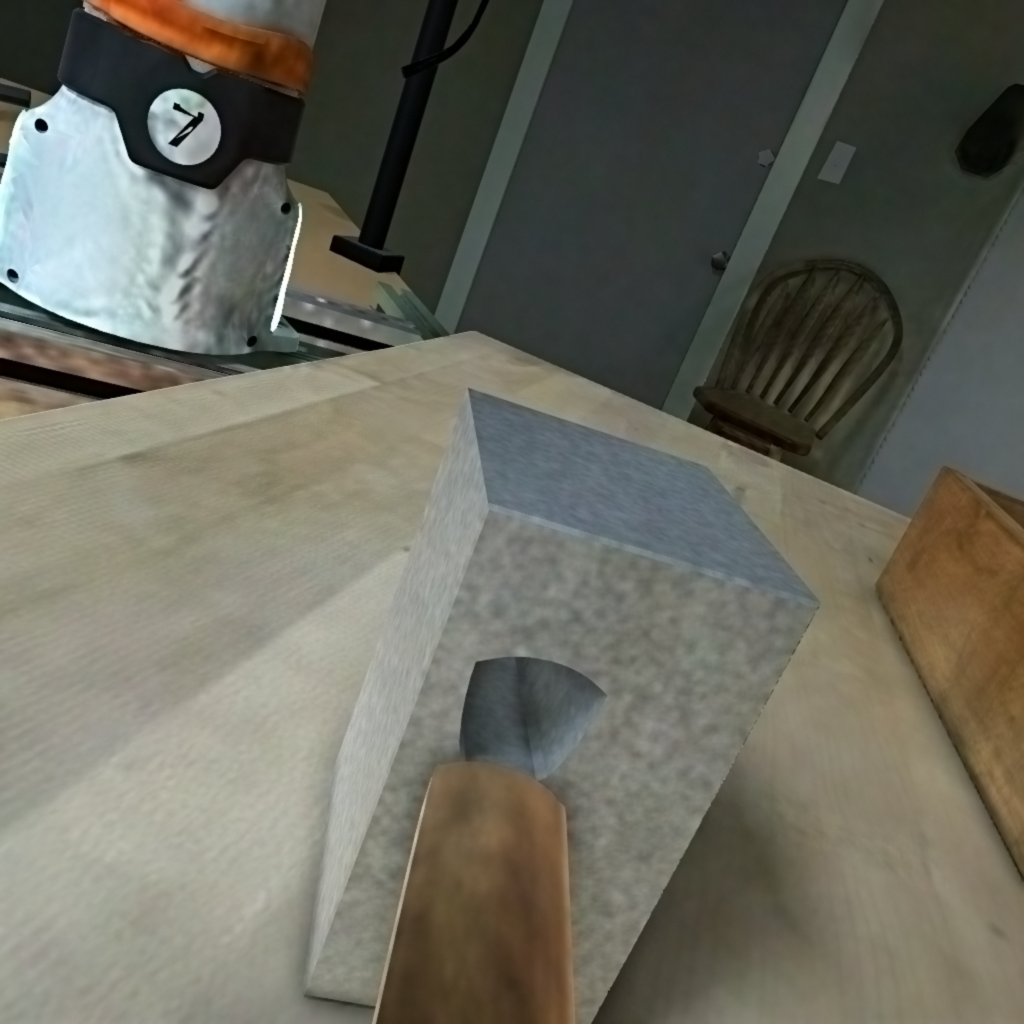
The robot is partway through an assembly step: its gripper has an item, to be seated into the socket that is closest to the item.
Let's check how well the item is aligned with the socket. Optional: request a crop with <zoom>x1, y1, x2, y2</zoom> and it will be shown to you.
<zoom>270, 500, 670, 900</zoom>
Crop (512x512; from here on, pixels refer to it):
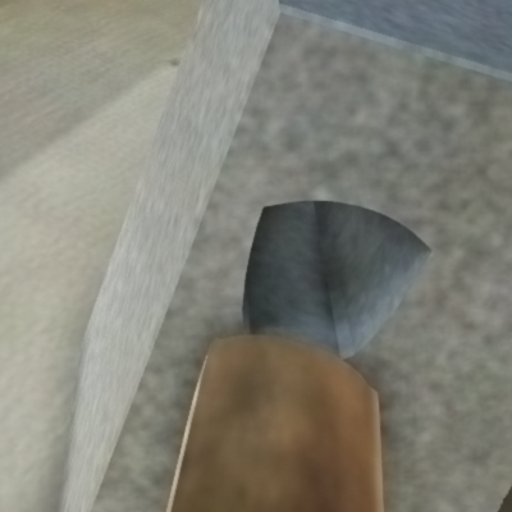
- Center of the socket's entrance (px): [327, 280]
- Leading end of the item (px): [273, 409]
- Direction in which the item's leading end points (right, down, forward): [0.05, -0.37, 0.93]
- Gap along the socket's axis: 11.8 mm
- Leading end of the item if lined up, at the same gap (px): [344, 378]
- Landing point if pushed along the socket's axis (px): [264, 308]
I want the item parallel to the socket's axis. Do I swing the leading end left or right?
Left
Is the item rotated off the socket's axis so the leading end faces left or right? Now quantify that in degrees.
Right, 7.7°
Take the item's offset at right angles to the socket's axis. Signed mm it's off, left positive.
5.4 mm
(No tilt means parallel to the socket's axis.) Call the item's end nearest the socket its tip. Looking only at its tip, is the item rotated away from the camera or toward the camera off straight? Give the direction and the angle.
Away from the camera, 2.1°
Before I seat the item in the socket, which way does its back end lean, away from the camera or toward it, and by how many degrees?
Toward the camera, by 2.1 degrees.
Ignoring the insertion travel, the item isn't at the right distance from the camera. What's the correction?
Bring it closer to the camera.
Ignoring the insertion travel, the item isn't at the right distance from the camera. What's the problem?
It's too far from the camera.
